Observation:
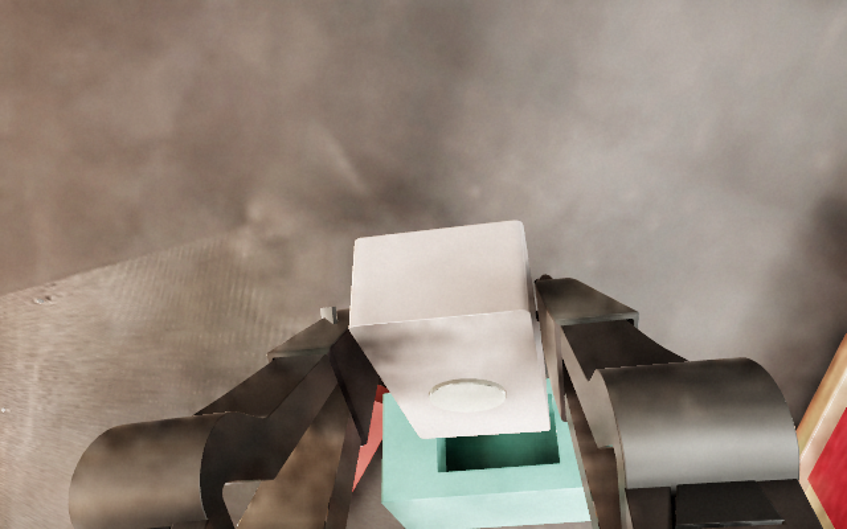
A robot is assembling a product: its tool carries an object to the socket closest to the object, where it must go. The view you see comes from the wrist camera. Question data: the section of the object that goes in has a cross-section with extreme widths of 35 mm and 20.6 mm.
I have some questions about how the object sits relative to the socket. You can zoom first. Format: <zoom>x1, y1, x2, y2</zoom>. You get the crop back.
<zoom>370, 219, 680, 529</zoom>
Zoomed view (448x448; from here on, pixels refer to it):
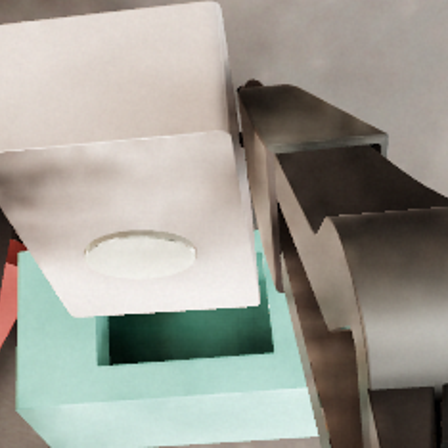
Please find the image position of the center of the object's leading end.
(162, 259)
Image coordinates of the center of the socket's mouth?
(180, 308)
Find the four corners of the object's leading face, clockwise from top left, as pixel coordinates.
(73, 216), (250, 201), (260, 306), (72, 317)
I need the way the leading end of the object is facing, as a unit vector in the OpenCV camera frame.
[0.20, 0.52, 0.83]
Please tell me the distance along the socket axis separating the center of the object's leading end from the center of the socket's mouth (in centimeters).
2.2 cm
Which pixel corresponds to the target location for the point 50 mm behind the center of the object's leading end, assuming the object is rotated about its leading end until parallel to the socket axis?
(120, 134)
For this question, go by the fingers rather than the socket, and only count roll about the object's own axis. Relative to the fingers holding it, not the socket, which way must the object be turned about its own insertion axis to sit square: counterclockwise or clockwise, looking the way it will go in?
Counterclockwise
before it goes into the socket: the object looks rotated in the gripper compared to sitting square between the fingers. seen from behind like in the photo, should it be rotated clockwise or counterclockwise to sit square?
counterclockwise
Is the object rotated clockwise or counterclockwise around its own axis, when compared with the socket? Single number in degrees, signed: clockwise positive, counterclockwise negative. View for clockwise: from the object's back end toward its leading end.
+1.4
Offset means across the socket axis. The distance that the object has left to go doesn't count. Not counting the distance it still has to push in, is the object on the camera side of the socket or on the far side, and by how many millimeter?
On the far side, 2 mm.
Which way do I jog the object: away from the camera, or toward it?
toward
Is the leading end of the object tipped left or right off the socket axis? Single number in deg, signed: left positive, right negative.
-0.7
